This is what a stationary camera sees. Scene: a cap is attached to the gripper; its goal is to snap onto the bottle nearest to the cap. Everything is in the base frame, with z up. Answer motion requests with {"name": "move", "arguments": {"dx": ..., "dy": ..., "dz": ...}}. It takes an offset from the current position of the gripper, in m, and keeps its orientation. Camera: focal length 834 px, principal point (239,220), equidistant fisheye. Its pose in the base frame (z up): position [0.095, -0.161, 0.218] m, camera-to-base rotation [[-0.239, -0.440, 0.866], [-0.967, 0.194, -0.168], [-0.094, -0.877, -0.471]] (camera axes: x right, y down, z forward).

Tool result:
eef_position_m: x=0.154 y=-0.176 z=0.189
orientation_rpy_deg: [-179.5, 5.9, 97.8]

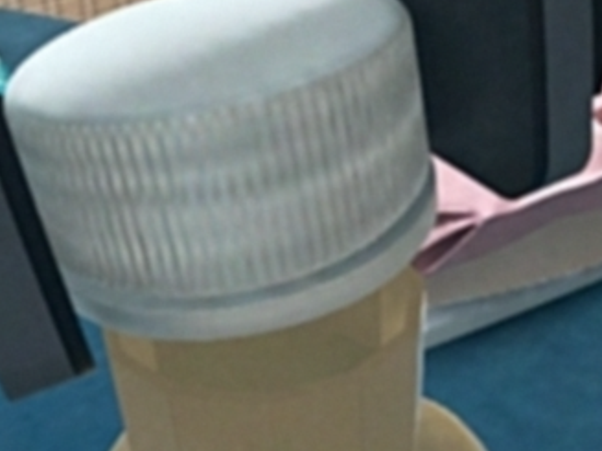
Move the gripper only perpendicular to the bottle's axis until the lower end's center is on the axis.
{"name": "move", "arguments": {"dx": -0.003, "dy": 0.000, "dz": 0.000}}
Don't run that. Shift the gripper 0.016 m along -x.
{"name": "move", "arguments": {"dx": -0.016, "dy": 0.000, "dz": 0.000}}
